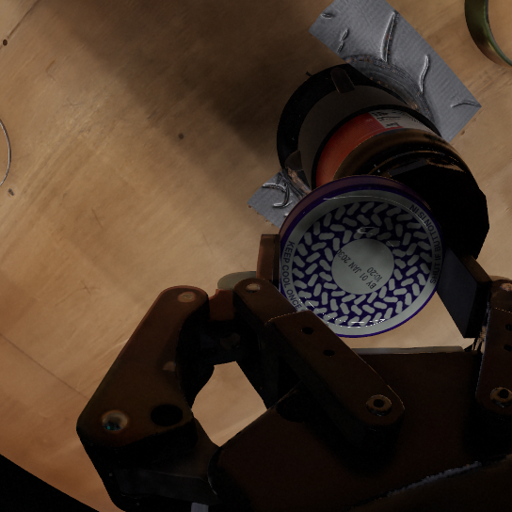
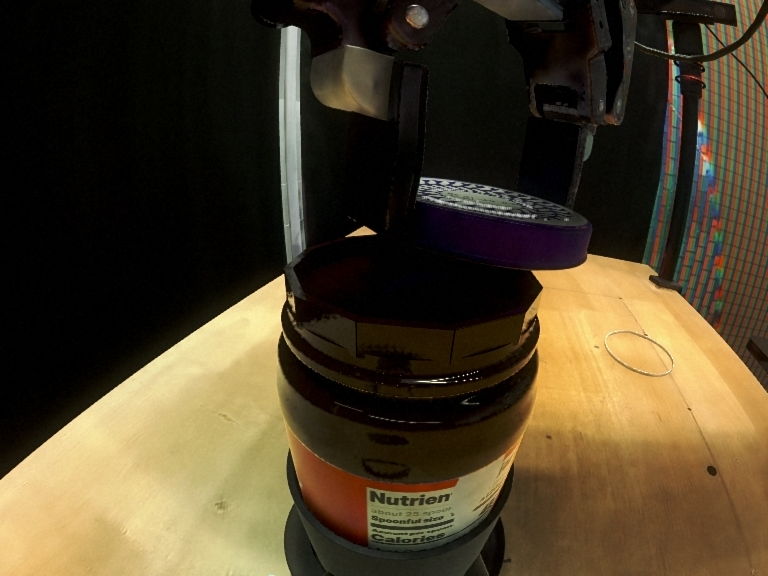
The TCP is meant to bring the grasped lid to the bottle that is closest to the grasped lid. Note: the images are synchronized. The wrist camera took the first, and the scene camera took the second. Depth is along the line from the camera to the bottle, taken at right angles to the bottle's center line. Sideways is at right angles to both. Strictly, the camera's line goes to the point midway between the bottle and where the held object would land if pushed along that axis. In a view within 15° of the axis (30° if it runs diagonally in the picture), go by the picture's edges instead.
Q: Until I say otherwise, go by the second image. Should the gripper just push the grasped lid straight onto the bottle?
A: No. Tilt the grasped lid's back end 4° left, pivoting on its leading end. Move the grasped lid 15 mm left and 24 mm toward the camera. Then guide it straight on.
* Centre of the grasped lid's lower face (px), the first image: (359, 257)
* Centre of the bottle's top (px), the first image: (424, 234)
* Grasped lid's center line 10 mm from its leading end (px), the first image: (363, 269)
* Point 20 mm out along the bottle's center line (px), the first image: (442, 260)
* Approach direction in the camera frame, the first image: [-0.03, -0.49, 0.87]
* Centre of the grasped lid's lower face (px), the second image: (476, 226)
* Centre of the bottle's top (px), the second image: (414, 264)
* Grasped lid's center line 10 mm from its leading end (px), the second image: (482, 193)
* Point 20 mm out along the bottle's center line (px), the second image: (418, 179)
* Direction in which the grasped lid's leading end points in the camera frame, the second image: [-0.10, 0.90, 0.43]
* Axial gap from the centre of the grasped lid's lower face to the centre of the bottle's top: 5 mm
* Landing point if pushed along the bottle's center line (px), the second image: (474, 243)
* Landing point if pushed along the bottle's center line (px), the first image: (356, 250)
